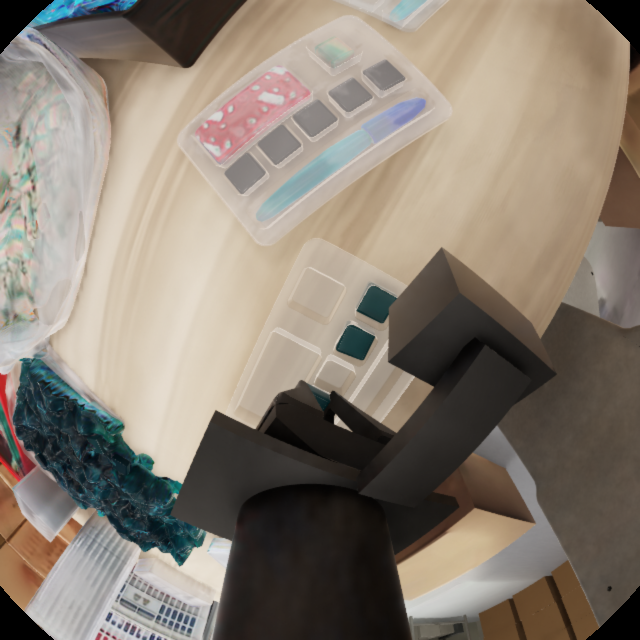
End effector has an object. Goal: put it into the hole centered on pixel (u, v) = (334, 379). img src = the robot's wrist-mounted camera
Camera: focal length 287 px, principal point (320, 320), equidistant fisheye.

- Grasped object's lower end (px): (310, 398)
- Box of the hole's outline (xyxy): [311, 358, 357, 399]
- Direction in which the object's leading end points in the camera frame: [0.00, -0.29, 0.96]
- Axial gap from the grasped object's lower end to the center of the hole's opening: 0.0036 m
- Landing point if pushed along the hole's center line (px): (310, 395)
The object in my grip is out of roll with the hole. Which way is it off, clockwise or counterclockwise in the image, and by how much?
Clockwise, by 3°.
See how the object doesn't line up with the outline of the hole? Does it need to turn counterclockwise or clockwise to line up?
counterclockwise
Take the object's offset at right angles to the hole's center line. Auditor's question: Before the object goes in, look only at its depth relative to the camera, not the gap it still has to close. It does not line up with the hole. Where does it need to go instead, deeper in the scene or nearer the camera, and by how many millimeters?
Nearer the camera, 14.7 mm
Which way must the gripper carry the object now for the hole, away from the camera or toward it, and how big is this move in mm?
Toward the camera, 14.7 mm.
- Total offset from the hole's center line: 0.0205 m
